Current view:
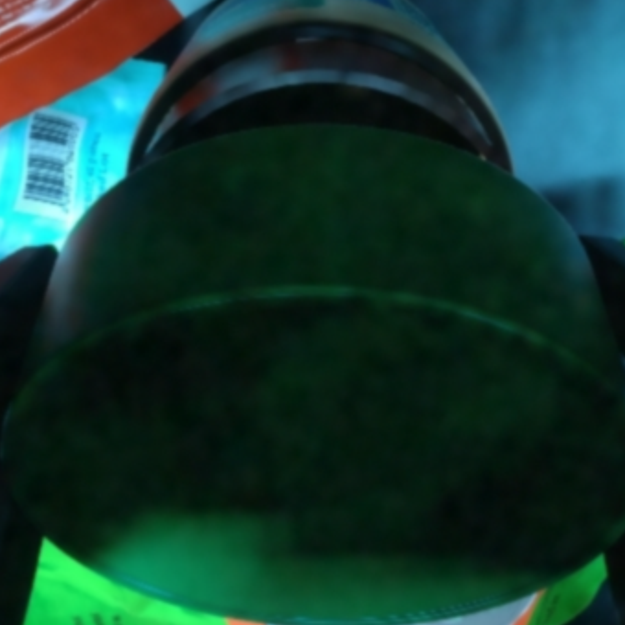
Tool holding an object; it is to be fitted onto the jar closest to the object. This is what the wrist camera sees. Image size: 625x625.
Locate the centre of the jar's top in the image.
(320, 274)
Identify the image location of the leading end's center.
(319, 336)
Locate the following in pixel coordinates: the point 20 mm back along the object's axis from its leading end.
(318, 493)
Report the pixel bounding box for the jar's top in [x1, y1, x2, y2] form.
[112, 69, 534, 447]
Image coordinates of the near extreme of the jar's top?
(316, 68)
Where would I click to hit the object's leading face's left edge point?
(57, 334)
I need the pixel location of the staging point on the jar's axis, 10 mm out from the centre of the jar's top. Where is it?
(321, 312)
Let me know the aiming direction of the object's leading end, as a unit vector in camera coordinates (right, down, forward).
[0.04, -0.62, 0.78]
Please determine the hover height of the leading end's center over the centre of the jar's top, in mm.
14.6 mm
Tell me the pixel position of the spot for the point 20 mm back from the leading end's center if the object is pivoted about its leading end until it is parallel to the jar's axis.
(320, 448)
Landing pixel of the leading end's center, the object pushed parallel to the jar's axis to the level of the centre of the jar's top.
(318, 278)
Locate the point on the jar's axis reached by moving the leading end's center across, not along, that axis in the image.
(321, 331)
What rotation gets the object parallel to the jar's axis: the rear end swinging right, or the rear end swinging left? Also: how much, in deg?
right, 1°
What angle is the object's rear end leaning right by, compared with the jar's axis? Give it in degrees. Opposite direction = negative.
-1
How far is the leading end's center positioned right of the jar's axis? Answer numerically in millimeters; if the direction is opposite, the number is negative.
-0.3
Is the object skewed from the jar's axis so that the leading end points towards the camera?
yes
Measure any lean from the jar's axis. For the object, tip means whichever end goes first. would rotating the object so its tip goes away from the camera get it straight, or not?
yes
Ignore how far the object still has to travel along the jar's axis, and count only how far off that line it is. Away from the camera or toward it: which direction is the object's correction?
Toward the camera.
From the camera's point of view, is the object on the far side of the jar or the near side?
The far side
